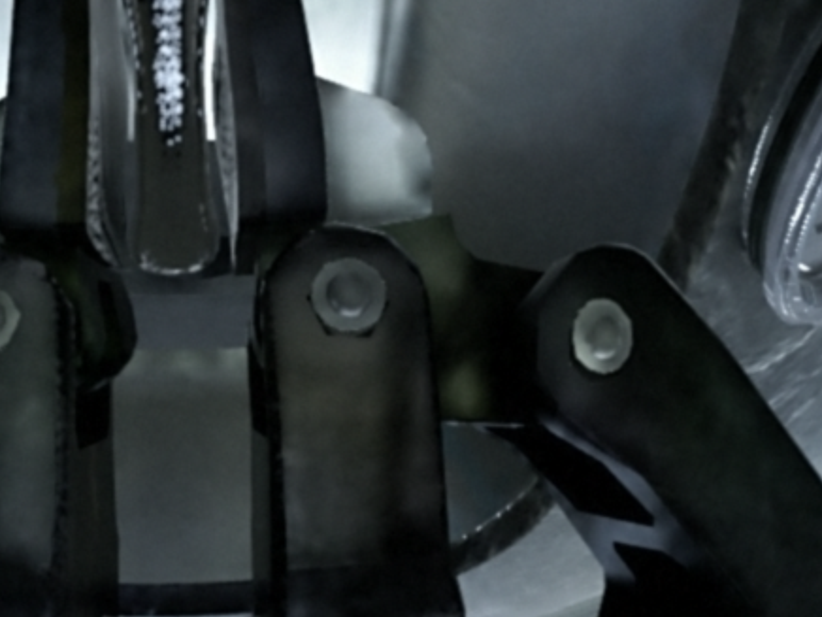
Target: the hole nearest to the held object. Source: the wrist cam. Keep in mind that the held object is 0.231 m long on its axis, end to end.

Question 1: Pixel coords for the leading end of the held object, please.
[173, 260]

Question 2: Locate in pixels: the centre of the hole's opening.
[195, 255]

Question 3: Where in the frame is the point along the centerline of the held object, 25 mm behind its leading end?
[173, 224]

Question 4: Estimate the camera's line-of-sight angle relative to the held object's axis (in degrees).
18

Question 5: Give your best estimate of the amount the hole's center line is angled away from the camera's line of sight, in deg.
21

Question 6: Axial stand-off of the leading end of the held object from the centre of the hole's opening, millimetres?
7.3 mm

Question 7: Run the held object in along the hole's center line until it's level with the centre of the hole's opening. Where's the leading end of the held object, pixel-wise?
[173, 270]

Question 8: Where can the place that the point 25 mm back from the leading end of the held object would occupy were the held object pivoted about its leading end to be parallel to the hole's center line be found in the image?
[175, 220]

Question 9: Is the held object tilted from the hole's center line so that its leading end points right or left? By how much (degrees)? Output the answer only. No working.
1° right

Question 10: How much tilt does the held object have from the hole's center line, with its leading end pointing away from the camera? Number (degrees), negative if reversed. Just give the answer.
+2

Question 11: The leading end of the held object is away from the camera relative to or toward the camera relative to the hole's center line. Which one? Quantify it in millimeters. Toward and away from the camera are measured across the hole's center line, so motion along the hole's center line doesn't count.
4.4 mm toward

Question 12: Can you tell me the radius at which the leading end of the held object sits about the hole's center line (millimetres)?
7.0
